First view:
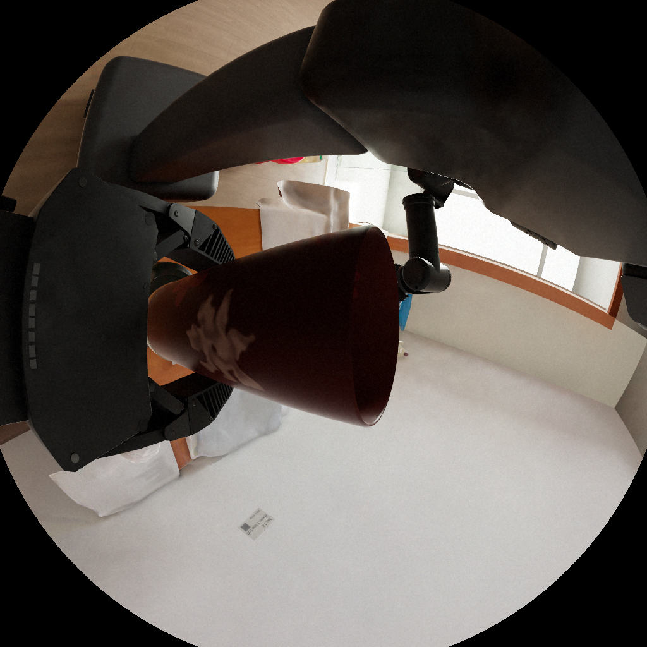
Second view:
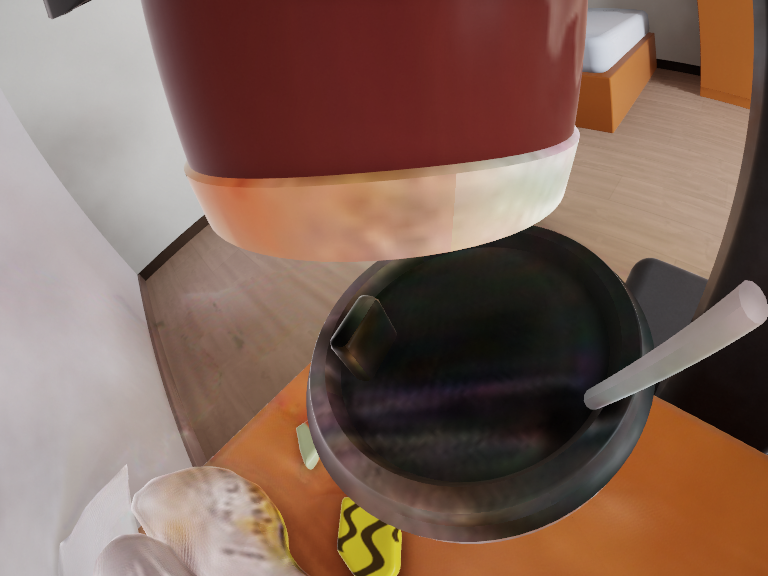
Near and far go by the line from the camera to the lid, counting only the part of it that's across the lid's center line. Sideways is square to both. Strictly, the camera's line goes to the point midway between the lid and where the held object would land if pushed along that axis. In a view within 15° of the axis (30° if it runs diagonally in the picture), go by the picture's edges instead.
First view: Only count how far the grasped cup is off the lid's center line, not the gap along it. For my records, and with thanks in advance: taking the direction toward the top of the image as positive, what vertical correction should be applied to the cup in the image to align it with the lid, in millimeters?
+6.1 mm
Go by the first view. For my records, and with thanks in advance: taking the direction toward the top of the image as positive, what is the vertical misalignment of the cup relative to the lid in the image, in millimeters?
-6.1 mm
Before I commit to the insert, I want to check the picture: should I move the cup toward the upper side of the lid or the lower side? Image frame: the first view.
Move it toward the upper side in the picture.
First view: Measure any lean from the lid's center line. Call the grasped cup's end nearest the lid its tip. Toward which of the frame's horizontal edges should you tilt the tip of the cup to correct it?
Toward the top edge
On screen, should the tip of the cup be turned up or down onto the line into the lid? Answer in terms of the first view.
up
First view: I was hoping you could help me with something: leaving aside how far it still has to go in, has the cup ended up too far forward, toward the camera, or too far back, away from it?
forward
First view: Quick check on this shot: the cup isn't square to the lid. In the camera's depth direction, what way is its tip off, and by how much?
Away from the camera, 8°
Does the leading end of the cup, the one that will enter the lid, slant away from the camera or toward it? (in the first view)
away
